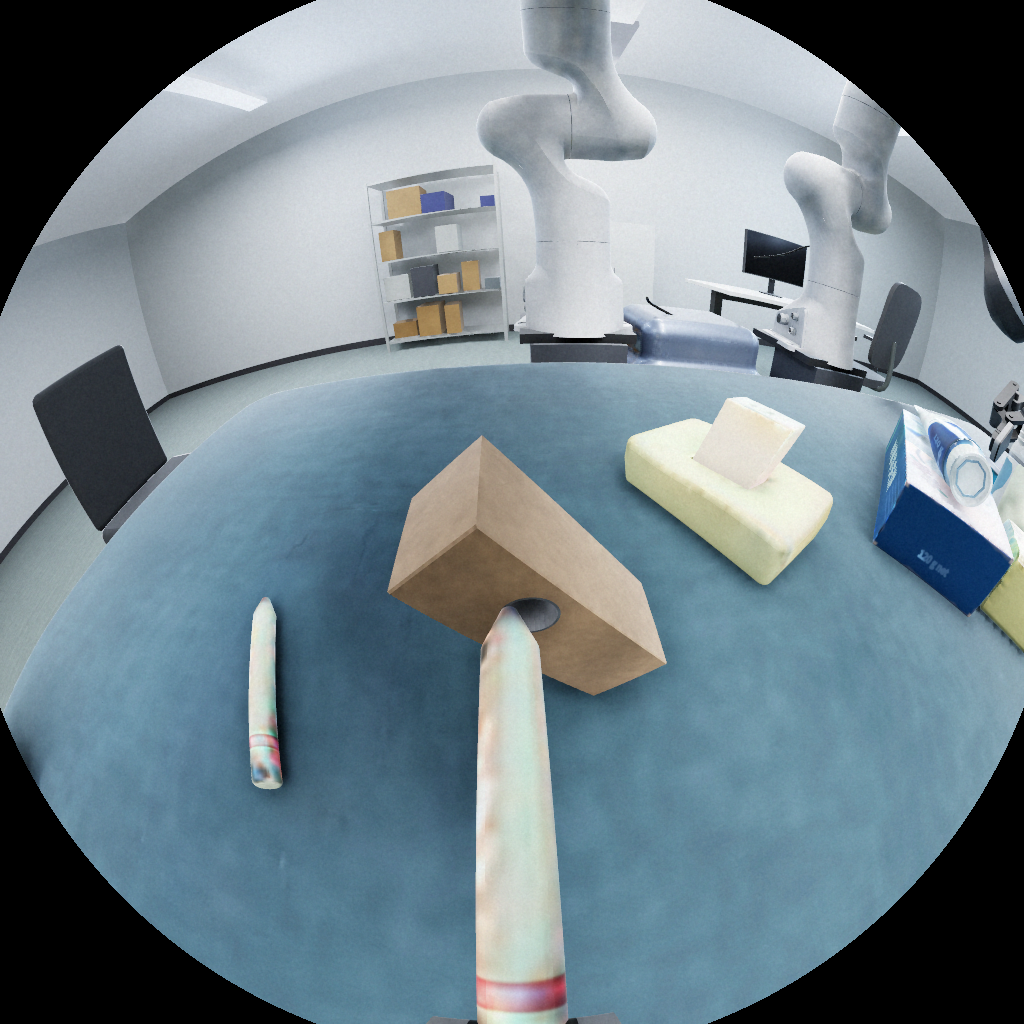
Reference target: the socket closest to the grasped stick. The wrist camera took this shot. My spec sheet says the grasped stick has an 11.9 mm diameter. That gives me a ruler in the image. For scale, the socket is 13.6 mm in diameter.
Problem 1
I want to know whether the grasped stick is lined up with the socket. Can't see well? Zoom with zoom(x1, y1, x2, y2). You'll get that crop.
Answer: zoom(380, 490, 710, 820)
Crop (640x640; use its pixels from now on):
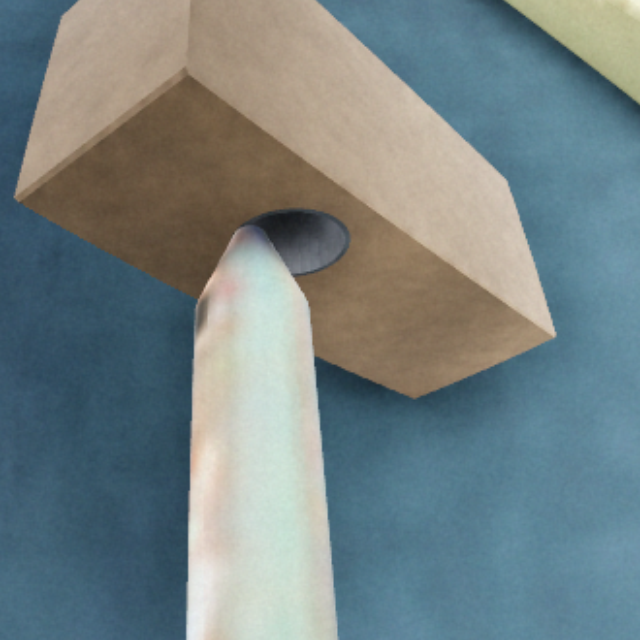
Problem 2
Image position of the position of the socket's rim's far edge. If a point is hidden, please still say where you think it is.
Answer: (290, 274)
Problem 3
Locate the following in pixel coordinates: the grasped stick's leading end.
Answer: (250, 234)
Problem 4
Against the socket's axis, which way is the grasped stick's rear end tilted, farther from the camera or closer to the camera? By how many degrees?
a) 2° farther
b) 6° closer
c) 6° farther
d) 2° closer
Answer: b
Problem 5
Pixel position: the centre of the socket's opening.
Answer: (290, 245)
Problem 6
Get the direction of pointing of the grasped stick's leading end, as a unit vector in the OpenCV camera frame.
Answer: [-0.03, -0.55, 0.84]
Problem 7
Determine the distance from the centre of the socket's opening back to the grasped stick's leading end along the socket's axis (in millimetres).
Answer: 2.2 mm
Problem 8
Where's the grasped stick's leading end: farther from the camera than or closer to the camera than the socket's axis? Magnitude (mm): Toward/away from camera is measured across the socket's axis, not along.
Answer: closer, 5.8 mm
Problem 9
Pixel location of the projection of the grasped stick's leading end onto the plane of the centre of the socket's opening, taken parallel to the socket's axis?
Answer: (249, 219)
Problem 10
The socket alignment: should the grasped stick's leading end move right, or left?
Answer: right
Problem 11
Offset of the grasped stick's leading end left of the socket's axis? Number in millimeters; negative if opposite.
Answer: 4.7
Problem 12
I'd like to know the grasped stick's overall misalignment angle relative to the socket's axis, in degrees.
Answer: 6°
